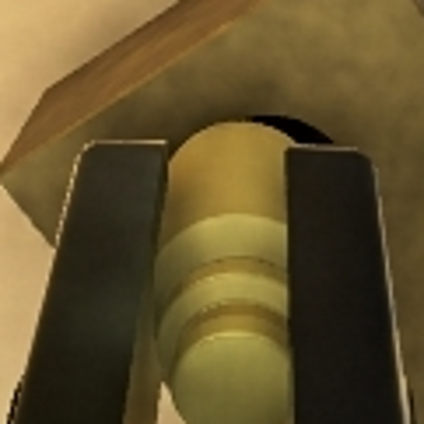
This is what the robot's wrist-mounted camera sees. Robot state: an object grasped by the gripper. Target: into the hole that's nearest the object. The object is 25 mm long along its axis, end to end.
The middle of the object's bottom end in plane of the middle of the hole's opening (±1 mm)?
No
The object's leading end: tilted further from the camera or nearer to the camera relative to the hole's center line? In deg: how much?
Nearer, 3°
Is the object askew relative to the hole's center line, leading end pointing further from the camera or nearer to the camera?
Nearer
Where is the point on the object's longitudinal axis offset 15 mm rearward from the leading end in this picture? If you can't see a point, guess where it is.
(235, 290)
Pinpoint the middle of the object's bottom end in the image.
(241, 189)
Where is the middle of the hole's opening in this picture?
(270, 198)
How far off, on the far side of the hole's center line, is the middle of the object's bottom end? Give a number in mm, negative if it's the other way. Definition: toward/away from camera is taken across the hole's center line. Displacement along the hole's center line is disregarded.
-2.2
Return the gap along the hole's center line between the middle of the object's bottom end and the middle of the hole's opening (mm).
3.1 mm
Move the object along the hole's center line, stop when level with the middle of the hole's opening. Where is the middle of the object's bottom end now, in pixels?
(242, 173)
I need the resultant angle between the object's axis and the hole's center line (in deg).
3°
